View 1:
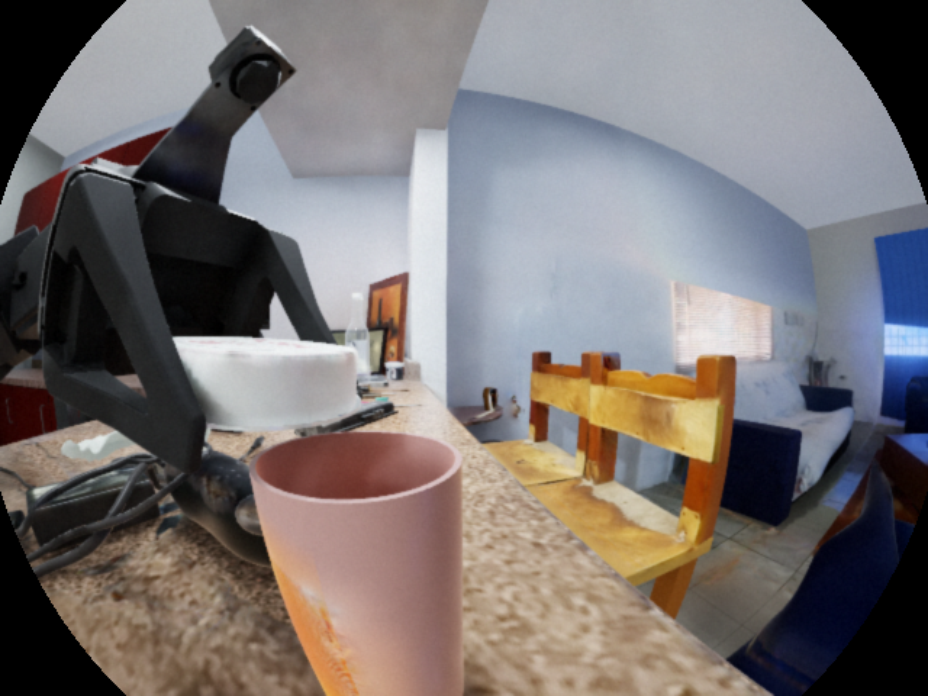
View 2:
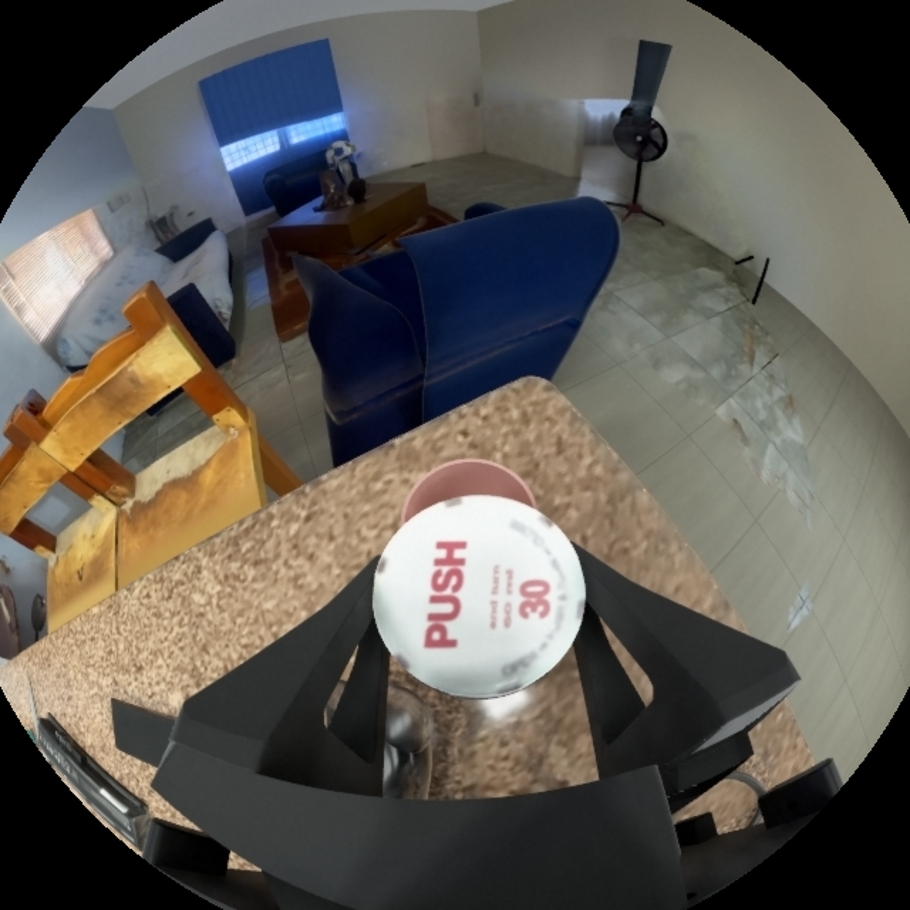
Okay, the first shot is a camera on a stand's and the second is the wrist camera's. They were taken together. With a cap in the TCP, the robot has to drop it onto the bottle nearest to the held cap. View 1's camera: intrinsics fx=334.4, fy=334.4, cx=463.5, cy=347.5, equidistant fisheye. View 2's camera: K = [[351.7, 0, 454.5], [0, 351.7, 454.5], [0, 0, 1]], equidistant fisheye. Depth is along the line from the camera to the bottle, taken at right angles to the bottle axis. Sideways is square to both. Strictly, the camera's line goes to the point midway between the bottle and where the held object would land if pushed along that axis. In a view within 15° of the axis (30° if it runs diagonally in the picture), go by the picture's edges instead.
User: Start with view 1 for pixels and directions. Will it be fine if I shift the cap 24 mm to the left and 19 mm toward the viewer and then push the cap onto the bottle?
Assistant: No. That move goes the wrong way. Tilt the cap's back end 3.7° to the left and 4.4° away from the viewer, pivoting on its lower end. Move the cap 24 mm to the right and 19 mm toward the viewer. Then slide it straight on.
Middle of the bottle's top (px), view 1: [354, 456]
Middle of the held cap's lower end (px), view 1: [256, 397]
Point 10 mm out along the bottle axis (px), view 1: [351, 414]
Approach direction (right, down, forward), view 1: [0.01, 1.00, 0.00]
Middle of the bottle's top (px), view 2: [469, 518]
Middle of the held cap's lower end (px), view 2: [479, 600]
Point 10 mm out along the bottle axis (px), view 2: [467, 508]
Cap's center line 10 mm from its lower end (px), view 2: [478, 591]
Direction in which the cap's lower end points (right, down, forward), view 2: [0.07, 0.60, 0.80]
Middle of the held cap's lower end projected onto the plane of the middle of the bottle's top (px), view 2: [479, 604]
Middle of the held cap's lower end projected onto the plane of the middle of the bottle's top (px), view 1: [260, 441]

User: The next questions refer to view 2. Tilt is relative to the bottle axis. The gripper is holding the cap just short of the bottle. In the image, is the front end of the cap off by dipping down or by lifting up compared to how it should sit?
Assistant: down

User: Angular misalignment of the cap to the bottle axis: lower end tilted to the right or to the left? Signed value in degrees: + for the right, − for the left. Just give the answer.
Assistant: -0.6
